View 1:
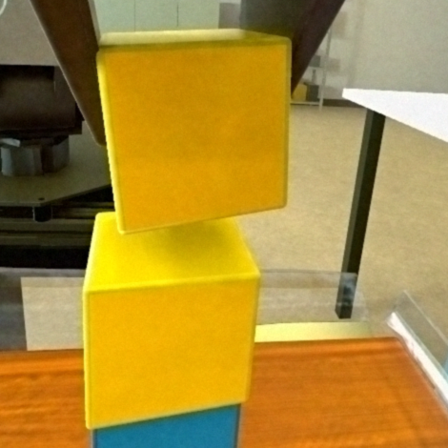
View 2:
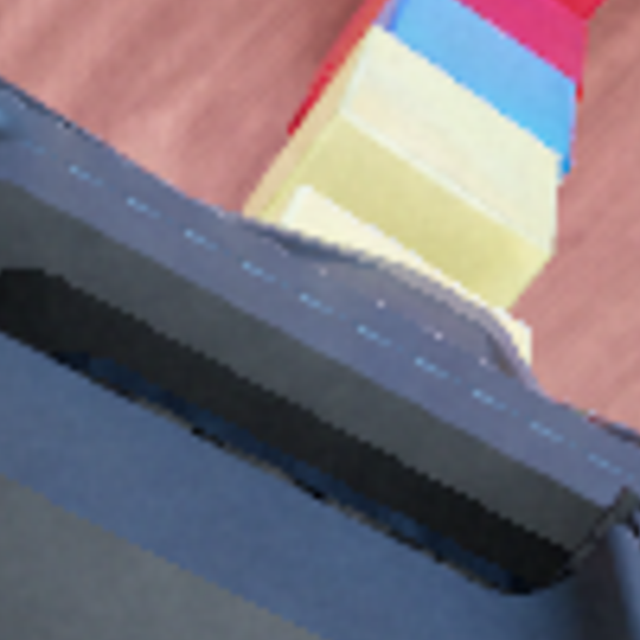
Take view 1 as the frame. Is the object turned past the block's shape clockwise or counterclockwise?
counterclockwise
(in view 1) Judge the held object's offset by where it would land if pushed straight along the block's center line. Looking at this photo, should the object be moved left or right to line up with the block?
It should be moved left.
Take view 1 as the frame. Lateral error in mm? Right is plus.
4.2 mm
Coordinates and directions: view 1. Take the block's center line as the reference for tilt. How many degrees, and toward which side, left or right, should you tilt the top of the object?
5 degrees, right
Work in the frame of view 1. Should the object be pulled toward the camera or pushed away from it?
pulled
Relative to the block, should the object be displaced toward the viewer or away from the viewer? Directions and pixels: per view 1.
Toward the viewer
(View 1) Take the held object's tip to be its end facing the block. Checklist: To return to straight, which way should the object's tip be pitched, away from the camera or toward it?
The tip should be pitched 3° toward the camera.
